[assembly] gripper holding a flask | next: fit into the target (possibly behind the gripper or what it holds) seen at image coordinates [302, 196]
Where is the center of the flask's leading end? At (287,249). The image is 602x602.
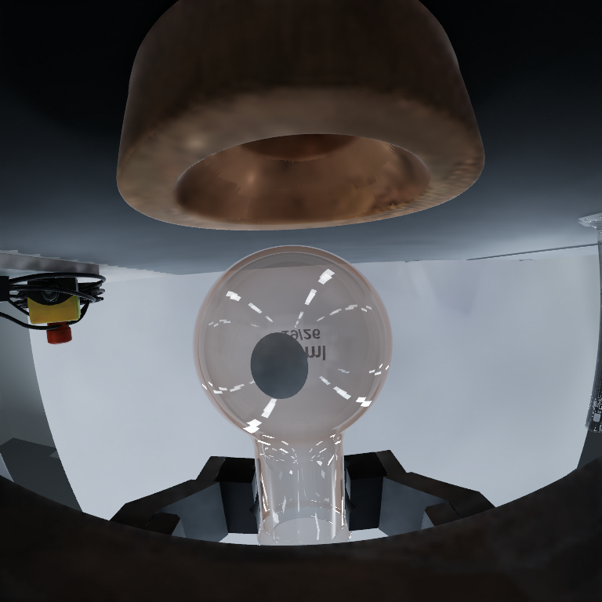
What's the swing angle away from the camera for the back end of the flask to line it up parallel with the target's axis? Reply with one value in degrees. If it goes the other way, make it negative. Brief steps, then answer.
If it were straight, the flask would be seen about 83° from end-on
It's seen about 73° from end-on
Its back end leans 83 - 73 = 10° nearer to the camera, so its leading end points further from the camera
Answer: 10
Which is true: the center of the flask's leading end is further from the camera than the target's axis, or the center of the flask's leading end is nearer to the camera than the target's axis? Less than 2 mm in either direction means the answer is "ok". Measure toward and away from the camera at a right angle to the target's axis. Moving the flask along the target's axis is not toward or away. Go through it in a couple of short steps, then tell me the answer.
Leading end at (287,249), target at (302,196)
Gap along the axis ≈ 10.2 mm
Pushed straight in, it lands at (285,213)
Its miss has a component of 15.1 px further from the camera
Scale that way ≈ 1.07 px/mm
Offset = 15.1 / 1.07 = 14.1 mm
Answer: Further
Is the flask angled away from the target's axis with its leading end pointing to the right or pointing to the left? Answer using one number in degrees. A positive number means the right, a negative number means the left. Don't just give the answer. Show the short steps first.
Leading end at (287,249)
50 mm back along its center line: (298,438)
If it were straight, that would be at (300,425)
The difference has a component of 1.9 px to the left
At about 3.63 px/mm, that's 1.9 / 3.63 = 0.5 mm
Its back end leans asin(0.5 / 50) = 1° that way, so its leading end points to the right
Answer: 1
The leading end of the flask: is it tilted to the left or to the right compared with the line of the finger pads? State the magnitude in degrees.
Left, 1 deg
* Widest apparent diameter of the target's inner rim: 258 px
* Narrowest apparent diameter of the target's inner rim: 85 px
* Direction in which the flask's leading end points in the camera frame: [-0.06, -0.99, 0.13]
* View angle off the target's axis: 73 deg
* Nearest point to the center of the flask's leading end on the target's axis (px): (305,240)
